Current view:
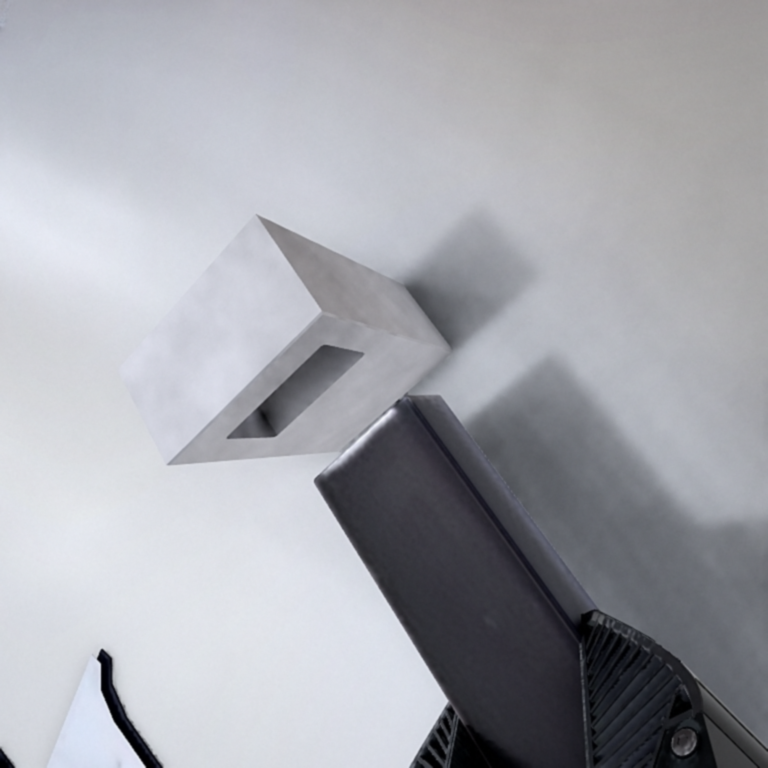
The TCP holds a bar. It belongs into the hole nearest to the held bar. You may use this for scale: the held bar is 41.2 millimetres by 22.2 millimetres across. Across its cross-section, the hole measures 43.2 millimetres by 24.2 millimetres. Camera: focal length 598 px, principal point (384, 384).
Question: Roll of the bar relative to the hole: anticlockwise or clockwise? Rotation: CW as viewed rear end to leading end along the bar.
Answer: Anticlockwise
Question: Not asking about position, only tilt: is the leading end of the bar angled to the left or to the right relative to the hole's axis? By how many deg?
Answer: Left, 0.6°
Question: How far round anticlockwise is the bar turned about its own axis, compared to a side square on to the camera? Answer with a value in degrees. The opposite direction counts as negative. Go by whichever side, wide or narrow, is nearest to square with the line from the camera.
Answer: 27.9
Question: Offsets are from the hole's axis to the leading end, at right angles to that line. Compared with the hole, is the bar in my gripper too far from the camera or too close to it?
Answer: It's too far from the camera.
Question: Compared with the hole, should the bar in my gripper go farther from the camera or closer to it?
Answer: It should go closer to the camera.
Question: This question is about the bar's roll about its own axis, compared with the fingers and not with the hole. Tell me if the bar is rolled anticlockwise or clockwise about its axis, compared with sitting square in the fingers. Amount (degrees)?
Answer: Clockwise, 1.3°
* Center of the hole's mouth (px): (296, 395)
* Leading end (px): (375, 436)
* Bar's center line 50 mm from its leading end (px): (475, 583)
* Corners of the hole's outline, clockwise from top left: (224, 439), (323, 344), (366, 353), (275, 437)
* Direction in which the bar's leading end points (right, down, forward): [-0.55, -0.77, 0.32]
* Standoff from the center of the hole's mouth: 22.8 mm
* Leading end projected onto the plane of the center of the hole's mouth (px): (336, 377)
